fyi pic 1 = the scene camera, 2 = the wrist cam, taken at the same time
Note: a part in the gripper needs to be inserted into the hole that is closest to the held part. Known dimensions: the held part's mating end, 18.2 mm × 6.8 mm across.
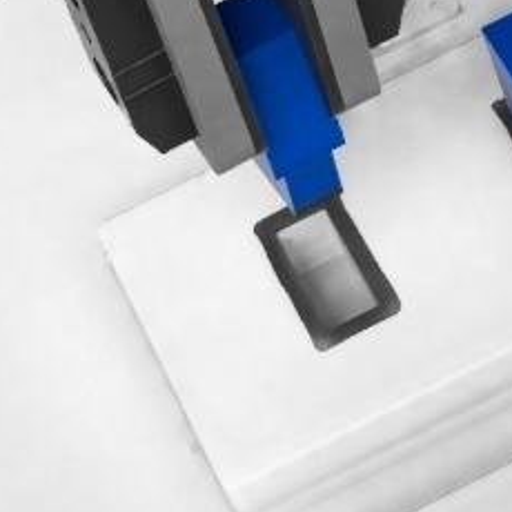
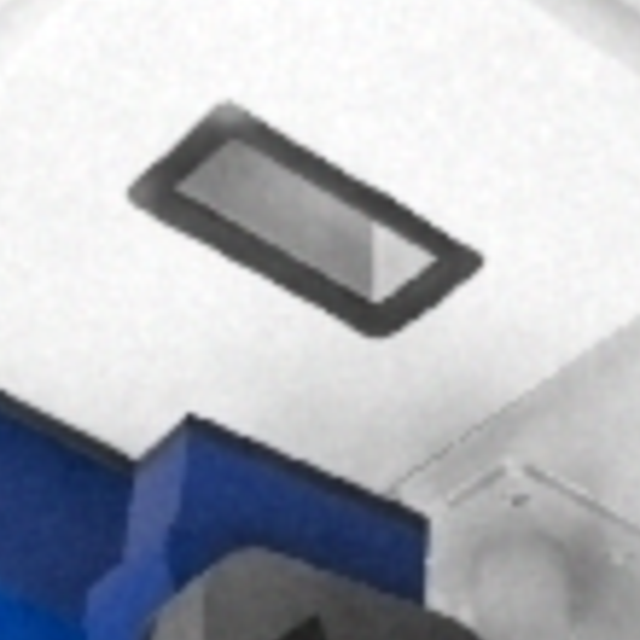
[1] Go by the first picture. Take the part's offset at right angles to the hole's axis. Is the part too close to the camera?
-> Yes.
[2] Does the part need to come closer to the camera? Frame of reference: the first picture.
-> No.
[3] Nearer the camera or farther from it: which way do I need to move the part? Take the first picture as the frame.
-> Farther from it.
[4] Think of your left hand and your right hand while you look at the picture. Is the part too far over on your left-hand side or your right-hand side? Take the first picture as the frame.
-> It's too far over on the right-hand side.
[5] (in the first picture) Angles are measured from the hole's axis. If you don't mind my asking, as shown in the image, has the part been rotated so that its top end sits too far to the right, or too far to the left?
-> Its top end sits 4.1° too far to the right.
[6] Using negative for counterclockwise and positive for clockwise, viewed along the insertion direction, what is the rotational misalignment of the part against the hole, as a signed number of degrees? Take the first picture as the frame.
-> -6.3°
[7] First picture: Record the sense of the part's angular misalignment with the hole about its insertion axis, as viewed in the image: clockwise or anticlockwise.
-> anticlockwise
